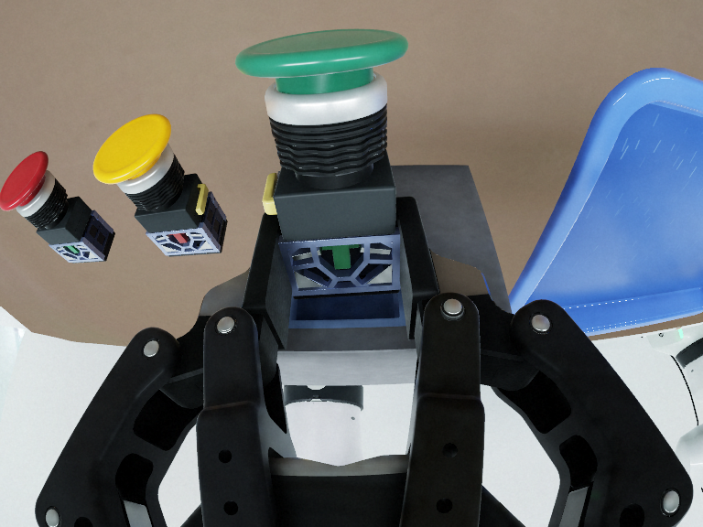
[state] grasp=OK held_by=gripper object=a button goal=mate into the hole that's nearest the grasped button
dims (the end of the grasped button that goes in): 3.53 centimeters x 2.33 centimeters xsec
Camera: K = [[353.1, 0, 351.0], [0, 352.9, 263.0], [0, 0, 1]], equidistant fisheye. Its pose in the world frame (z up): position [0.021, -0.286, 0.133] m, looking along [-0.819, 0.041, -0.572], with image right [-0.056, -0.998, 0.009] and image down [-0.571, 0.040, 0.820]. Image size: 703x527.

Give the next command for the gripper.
Swing the button's tail end 11° toward the camera, pivoting on its leading end. Turn it 2° clockwise, as seen from its tail end. Shift the button 2.5 mm left. Then push it straight in.
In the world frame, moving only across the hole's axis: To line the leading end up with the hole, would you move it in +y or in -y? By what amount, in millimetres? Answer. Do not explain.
2.4 mm +y
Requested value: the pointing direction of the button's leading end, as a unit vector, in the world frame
[-0.98, -0.01, 0.19]
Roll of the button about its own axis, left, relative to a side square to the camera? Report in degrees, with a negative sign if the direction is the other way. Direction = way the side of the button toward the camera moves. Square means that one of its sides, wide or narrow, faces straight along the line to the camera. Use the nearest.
4
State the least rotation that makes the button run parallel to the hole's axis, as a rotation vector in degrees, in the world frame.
[0, -11, -1]
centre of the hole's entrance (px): [340, 283]
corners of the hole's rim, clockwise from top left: [288, 253], [394, 250], [399, 317], [280, 320]
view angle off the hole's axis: 32°
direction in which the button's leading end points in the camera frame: [0.07, 0.71, 0.70]
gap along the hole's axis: 5.4 mm
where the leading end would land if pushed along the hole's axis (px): [346, 282]
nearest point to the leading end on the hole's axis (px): [338, 275]
